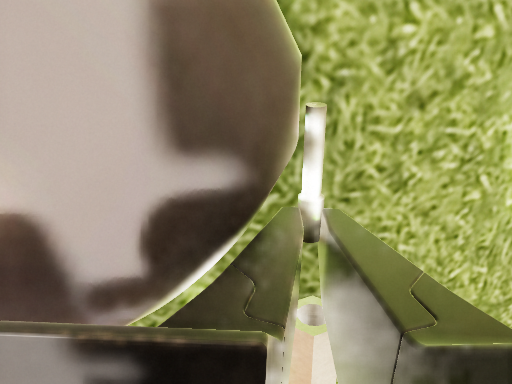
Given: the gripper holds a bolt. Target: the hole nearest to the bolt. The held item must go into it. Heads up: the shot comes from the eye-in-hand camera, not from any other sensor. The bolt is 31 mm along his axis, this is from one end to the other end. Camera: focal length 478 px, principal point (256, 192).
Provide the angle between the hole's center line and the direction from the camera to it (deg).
49.0
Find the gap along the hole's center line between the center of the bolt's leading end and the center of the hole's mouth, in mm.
27
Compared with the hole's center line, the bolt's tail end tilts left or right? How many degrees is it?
0.3° right
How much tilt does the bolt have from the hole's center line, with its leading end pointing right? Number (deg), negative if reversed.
-0.3
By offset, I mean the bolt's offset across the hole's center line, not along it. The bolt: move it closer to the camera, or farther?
Farther
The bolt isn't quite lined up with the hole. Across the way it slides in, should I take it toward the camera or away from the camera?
away
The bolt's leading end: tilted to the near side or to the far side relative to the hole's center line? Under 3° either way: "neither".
neither
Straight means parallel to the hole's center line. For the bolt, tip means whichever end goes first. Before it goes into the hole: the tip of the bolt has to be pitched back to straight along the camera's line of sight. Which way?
Away from the lens
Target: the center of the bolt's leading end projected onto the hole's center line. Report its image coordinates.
(318, 227)
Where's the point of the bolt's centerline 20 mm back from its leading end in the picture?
(313, 155)
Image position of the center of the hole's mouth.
(313, 314)
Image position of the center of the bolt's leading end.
(309, 236)
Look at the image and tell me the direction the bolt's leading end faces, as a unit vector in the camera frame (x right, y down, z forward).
[0.00, 0.91, 0.42]
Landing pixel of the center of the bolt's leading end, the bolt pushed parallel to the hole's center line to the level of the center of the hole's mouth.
(304, 325)
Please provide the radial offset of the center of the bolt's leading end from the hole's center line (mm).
5
